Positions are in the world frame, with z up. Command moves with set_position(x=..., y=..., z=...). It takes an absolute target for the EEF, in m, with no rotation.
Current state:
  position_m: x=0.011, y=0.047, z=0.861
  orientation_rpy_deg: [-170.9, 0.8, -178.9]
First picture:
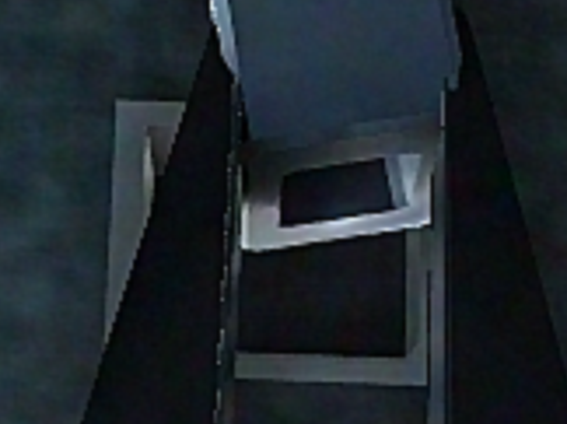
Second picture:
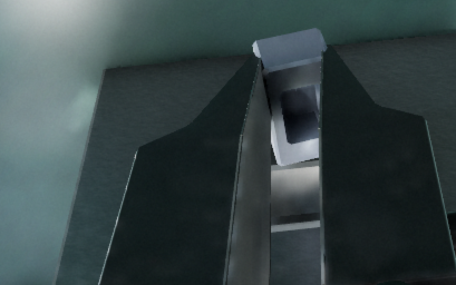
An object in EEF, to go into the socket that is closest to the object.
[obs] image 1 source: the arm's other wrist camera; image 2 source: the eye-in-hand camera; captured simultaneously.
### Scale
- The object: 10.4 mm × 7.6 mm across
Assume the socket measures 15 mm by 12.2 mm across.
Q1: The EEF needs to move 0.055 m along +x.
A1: set_position(x=0.066, y=0.047, z=0.861)
